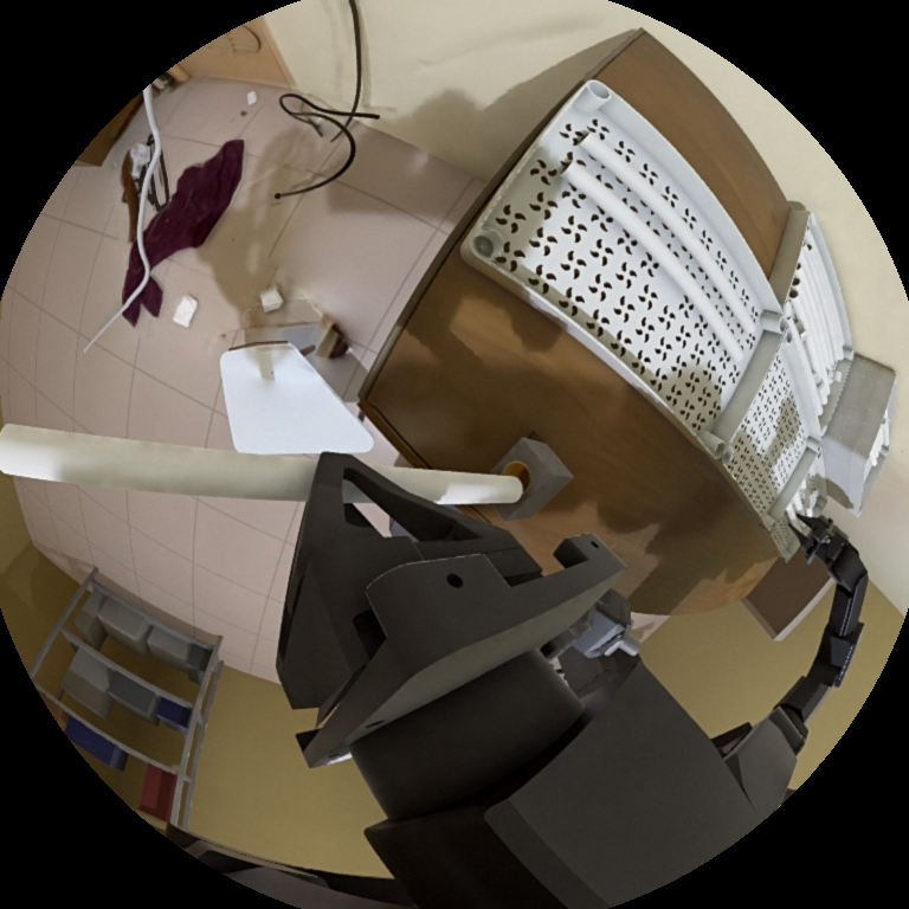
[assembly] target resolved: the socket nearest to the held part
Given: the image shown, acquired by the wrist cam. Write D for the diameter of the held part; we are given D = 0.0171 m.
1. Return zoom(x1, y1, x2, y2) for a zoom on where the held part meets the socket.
zoom(440, 420, 560, 540)
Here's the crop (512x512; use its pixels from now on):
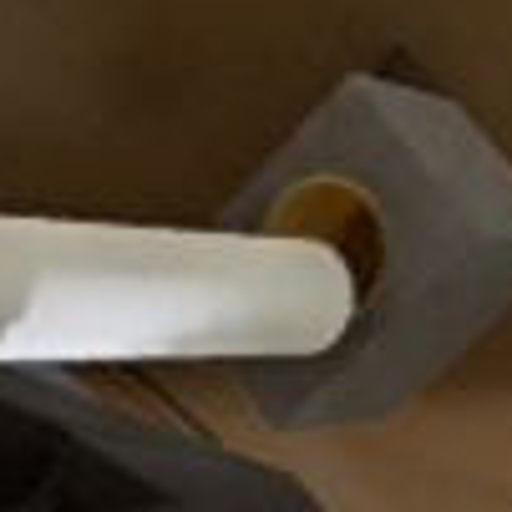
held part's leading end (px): (306, 296)
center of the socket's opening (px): (322, 251)
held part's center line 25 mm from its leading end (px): (199, 294)
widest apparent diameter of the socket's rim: 139 px
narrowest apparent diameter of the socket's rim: 119 px
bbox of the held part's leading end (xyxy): [262, 240, 352, 353]
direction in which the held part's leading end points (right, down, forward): [0.73, 0.09, 0.68]
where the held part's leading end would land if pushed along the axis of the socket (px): (322, 297)
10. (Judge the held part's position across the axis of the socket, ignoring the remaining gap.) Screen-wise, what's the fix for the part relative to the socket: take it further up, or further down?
Take it further up on the screen.
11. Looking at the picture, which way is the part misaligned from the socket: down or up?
Down
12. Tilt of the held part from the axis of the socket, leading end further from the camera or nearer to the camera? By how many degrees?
6° nearer
